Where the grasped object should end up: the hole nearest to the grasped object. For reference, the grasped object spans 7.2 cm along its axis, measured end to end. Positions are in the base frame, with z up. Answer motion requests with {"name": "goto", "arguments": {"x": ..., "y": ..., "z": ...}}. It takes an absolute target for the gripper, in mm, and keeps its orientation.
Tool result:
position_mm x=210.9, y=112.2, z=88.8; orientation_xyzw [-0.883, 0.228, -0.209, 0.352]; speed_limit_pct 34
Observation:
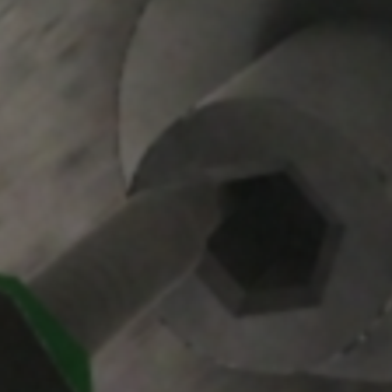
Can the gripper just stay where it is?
{"name": "goto", "arguments": {"x": 210.9, "y": 112.2, "z": 88.8}}
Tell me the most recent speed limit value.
34%
